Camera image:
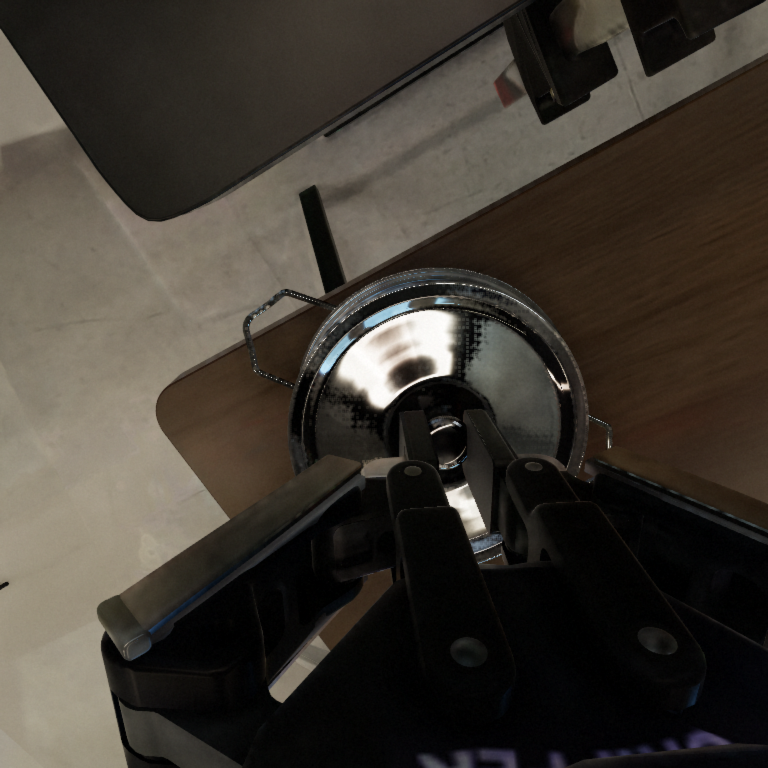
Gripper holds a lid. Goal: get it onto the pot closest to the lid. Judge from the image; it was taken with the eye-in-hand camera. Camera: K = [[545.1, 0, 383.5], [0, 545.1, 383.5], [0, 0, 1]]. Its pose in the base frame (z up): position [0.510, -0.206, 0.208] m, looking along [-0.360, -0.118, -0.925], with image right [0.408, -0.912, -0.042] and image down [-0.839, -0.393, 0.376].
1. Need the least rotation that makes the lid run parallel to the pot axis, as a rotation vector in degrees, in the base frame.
[-1, -11, 0]
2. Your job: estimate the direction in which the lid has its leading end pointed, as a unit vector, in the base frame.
[-0.19, 0.02, -0.98]
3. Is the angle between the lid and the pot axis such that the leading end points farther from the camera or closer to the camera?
farther
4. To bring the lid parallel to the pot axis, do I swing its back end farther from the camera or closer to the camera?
farther
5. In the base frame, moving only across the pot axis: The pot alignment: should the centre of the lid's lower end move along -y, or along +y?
+y
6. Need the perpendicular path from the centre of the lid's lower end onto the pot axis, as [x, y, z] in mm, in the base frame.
[0.6, 1.1, 0.0]
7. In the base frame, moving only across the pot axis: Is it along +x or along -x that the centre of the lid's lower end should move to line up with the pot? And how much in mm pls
+x, 0.6 mm
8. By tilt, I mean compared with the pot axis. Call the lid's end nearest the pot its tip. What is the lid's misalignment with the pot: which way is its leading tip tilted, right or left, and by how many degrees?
Left, 6.5 degrees
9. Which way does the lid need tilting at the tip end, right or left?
Right
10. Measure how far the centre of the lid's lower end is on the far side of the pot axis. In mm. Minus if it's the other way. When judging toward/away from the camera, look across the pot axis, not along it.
1.1
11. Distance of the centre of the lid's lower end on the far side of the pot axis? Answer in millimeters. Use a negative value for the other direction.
1.1
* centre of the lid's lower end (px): [439, 431]
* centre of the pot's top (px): [434, 407]
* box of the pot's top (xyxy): [296, 267, 576, 523]
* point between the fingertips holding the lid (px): [442, 439]
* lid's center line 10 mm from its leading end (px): [443, 441]
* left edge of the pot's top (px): [297, 421]
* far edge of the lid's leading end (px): [455, 565]
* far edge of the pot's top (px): [447, 522]
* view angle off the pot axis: 24.7 degrees
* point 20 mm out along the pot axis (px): [437, 433]
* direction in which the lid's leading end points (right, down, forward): [-0.05, -0.22, 0.97]
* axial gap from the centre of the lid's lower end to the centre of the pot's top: 17.2 mm
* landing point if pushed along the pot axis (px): [436, 409]
